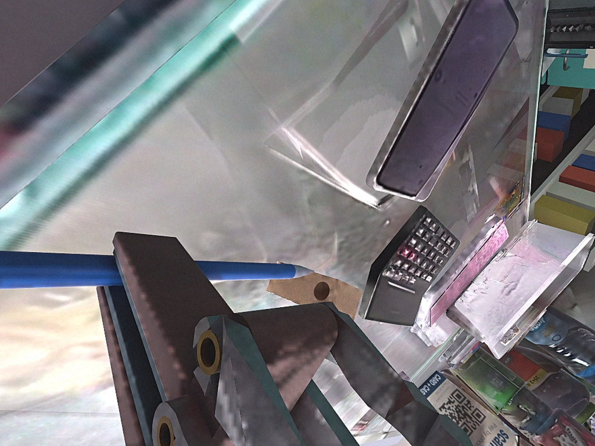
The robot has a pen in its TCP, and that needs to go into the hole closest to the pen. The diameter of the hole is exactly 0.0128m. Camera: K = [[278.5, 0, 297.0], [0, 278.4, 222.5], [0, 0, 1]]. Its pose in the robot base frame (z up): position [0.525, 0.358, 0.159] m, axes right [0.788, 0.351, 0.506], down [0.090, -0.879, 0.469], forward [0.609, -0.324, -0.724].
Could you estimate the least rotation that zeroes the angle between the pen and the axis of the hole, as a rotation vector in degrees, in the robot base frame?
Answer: [-3, -8, -12]
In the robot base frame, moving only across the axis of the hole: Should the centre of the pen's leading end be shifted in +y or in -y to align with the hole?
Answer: -y
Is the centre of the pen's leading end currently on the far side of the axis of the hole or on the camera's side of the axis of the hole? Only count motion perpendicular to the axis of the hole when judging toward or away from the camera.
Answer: camera's side
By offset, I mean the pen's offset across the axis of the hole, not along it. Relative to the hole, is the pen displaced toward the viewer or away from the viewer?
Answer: Toward the viewer
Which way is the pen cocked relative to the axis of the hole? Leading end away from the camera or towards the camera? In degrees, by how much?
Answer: 3.9 degrees away
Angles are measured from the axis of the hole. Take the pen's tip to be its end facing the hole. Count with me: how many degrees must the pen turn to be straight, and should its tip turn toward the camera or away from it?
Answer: 3.9 degrees, toward the camera.
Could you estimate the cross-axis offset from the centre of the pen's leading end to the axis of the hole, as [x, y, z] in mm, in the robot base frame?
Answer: [-3.6, -9.8, -0.5]
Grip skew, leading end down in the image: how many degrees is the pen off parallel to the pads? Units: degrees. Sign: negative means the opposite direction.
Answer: 0.0
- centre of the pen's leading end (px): (313, 271)
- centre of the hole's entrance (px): (321, 290)
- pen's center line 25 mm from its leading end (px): (286, 271)
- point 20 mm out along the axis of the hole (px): (303, 284)
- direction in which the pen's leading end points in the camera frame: [0.65, 0.13, 0.75]
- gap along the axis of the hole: 20.6 mm
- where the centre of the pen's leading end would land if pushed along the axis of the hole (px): (331, 279)
